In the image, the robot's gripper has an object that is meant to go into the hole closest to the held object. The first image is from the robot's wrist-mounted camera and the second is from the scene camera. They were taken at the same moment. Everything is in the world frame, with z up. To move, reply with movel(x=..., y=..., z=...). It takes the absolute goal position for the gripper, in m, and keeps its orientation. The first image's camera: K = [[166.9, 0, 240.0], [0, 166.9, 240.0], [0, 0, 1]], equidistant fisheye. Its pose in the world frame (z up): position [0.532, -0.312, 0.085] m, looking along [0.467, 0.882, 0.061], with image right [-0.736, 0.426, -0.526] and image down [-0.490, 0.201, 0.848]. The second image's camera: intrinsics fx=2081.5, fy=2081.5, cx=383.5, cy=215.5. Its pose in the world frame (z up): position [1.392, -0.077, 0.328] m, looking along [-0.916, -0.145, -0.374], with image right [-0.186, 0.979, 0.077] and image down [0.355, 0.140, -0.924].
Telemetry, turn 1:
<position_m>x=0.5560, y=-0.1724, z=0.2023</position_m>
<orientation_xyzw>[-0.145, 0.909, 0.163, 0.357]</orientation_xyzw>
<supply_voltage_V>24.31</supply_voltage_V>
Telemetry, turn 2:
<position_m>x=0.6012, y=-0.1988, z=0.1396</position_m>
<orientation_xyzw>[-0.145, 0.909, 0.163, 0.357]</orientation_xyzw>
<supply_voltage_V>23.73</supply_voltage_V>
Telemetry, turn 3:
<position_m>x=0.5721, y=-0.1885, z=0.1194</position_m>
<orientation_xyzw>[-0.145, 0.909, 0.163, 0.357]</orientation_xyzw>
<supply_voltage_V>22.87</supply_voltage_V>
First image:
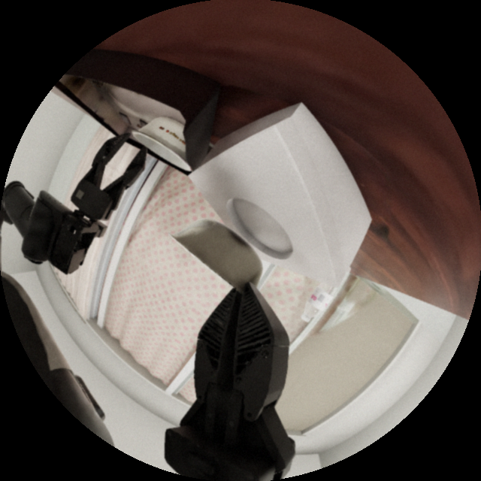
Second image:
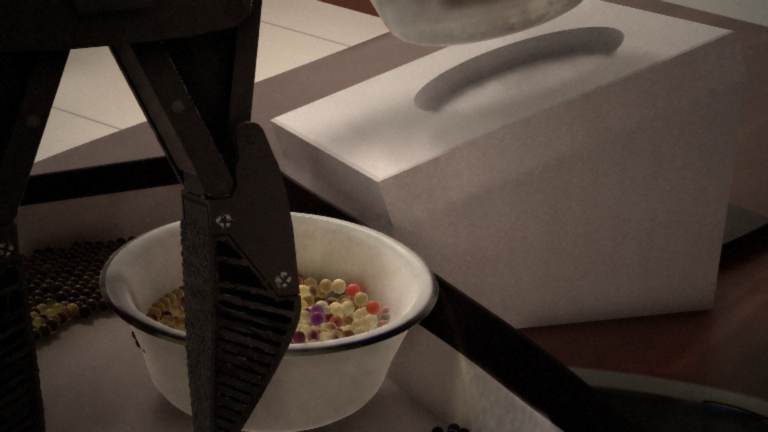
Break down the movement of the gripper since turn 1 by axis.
x=0.0161, y=-0.0161, z=-0.0829

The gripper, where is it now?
x=0.5721, y=-0.1885, z=0.1194
